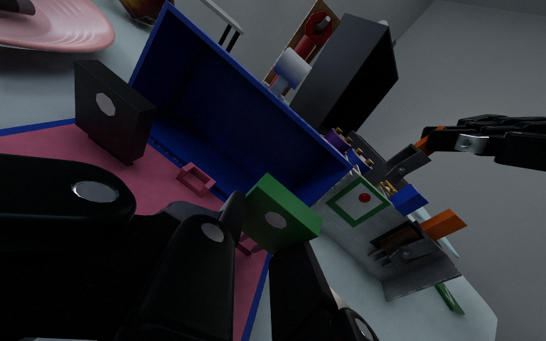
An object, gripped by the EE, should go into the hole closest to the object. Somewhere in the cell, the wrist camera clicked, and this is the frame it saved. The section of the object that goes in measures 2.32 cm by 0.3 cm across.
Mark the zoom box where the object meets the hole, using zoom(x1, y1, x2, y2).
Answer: zoom(190, 130, 330, 270)
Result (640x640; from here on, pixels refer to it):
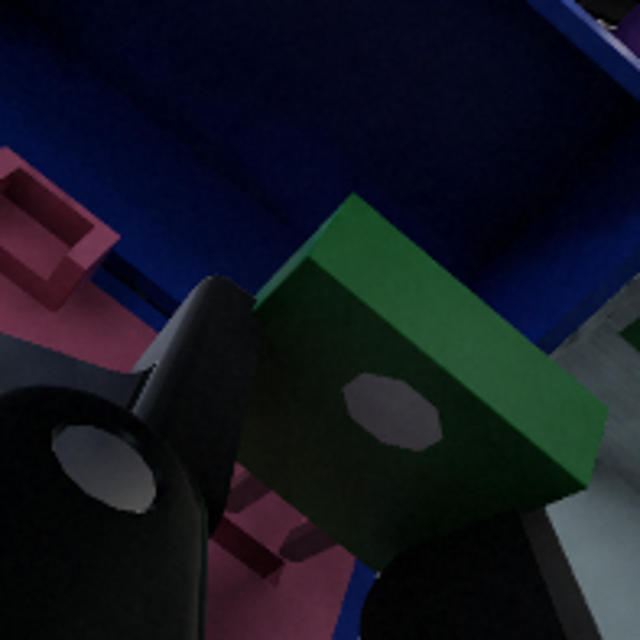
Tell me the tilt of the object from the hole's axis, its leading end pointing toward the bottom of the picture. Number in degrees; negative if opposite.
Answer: -4
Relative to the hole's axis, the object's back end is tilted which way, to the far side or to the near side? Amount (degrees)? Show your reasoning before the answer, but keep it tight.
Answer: If it were straight, the object would be seen about 41° from end-on
It's seen about 26° from end-on
Its back end leans 41 - 26 = 15° to the near side, so its leading end points to the far side
Answer: near side, 15 deg
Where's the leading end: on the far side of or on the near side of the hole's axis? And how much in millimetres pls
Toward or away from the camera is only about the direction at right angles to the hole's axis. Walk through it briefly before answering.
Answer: Leading end at (221, 505), hole at (206, 518)
Gap along the axis ≈ 3.2 mm
Pushed straight in, it lands at (209, 516)
Its miss has a component of 3.7 px to the far side
Scale that way ≈ 6.46 px/mm
Offset = 3.7 / 6.46 = 0.6 mm
Answer: far side, 0.6 mm
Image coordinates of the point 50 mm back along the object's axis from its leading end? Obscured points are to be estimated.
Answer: (442, 354)
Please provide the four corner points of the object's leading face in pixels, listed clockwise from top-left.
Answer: (159, 446), (291, 550), (284, 563), (150, 458)
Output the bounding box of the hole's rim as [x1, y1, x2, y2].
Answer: [125, 454, 283, 582]
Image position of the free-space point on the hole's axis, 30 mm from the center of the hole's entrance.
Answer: (342, 394)
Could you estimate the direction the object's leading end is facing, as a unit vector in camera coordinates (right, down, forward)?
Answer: [-0.51, 0.52, 0.69]
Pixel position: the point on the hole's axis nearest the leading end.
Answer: (218, 507)
